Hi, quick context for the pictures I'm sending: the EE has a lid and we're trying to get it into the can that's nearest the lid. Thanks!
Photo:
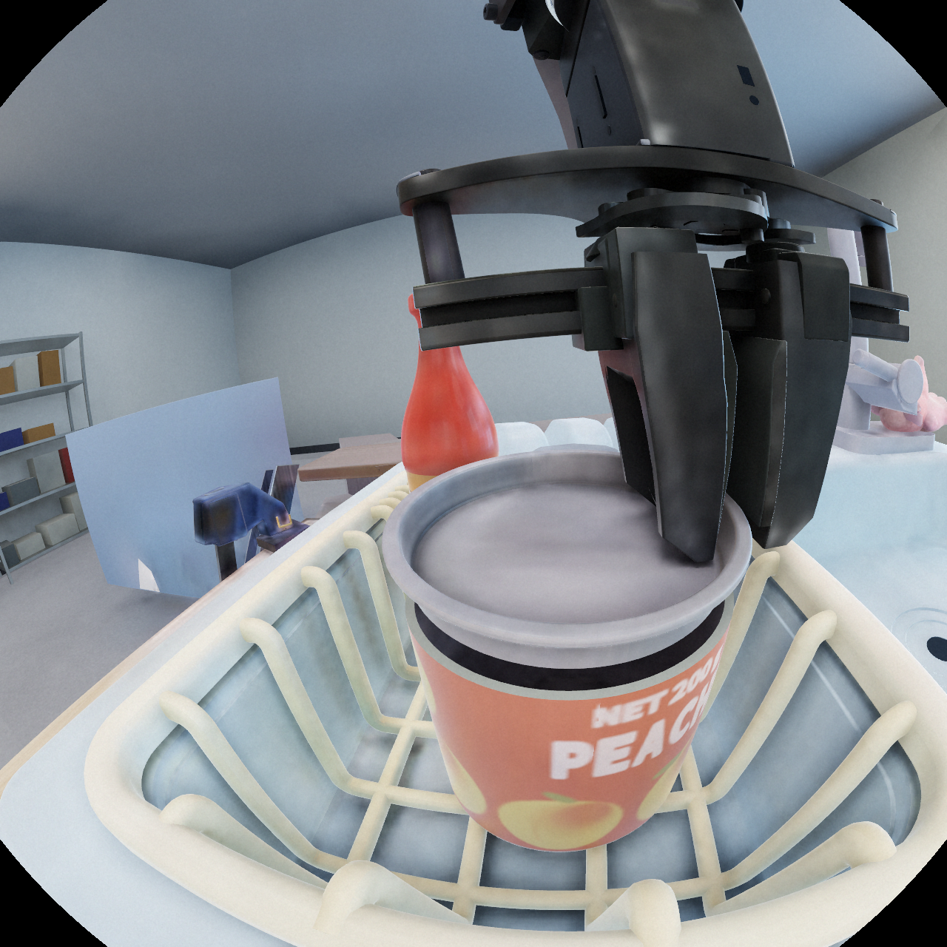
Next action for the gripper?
Tilt the lid's top 6.3° away from the viewer, pivoting on its lower end. Then push it straight in.
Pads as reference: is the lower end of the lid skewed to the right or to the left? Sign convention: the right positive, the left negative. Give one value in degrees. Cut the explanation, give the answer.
-1.9
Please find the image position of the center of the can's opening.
(569, 580)
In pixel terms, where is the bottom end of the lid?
(566, 549)
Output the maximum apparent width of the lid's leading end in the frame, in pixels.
315 px
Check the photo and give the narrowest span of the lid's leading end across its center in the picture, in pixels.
182 px
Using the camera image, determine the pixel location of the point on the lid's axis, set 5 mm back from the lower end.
(567, 525)
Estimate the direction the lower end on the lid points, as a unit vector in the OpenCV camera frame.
[0.09, 0.93, 0.36]
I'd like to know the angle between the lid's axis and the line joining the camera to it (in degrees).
57.8°
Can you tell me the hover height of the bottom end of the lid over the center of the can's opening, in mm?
6.9 mm
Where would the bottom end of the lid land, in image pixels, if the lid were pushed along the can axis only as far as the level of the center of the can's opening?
(567, 580)
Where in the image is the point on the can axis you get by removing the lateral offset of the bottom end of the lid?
(569, 549)
